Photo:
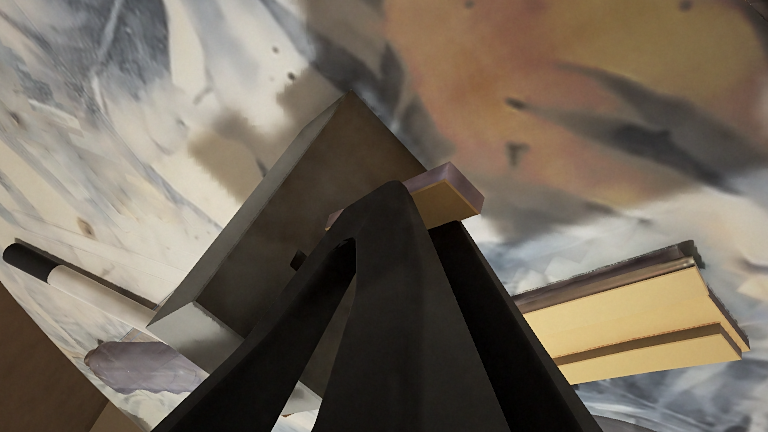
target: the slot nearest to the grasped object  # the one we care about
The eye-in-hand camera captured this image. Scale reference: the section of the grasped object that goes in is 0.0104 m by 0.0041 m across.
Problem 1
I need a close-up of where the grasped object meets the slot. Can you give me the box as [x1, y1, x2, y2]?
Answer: [280, 90, 550, 360]
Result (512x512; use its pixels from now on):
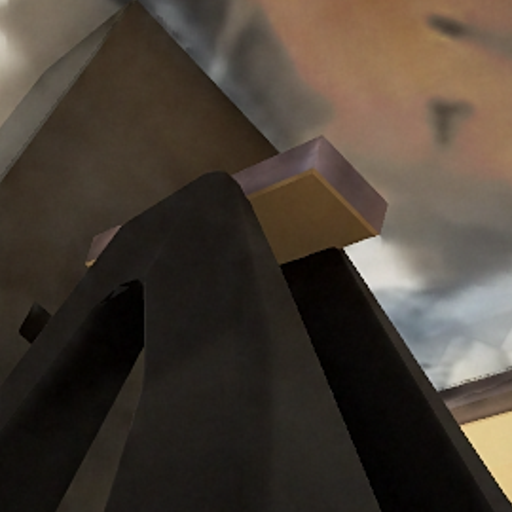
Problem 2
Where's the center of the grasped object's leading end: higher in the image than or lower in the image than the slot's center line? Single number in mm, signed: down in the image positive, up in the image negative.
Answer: -4.3
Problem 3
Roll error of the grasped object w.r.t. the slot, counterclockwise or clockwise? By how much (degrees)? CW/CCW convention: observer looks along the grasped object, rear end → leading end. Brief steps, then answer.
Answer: Across its leading end, its midline runs from (82, 252) to (144, 302)
Matched to the slot, that would run from (84, 248) to (142, 307)
So it's rolled about 8° counterclockwise
Final answer: Counterclockwise, 8 deg
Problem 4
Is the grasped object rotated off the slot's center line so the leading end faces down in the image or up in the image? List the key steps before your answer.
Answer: Leading end at (113, 278)
30 mm back along its center line: (318, 204)
If it were straight, that would be at (306, 177)
The difference has a component of 29.0 px down in the image
At about 10.6 px/mm, that's 29.0 / 10.6 = 2.7 mm
Its rear end leans asin(2.7 / 30) = 5° that way, so its leading end points up in the image
Final answer: Up
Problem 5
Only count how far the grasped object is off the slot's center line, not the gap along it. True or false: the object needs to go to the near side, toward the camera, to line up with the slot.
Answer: True
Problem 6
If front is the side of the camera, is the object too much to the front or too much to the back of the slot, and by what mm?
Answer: Too much to the back, 8.1 mm.
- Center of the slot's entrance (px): (61, 347)
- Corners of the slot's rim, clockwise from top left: (34, 300), (104, 362), (88, 393), (15, 331)
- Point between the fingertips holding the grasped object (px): (228, 229)
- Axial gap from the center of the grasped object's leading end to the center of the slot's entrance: 3.9 mm
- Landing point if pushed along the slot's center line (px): (93, 288)
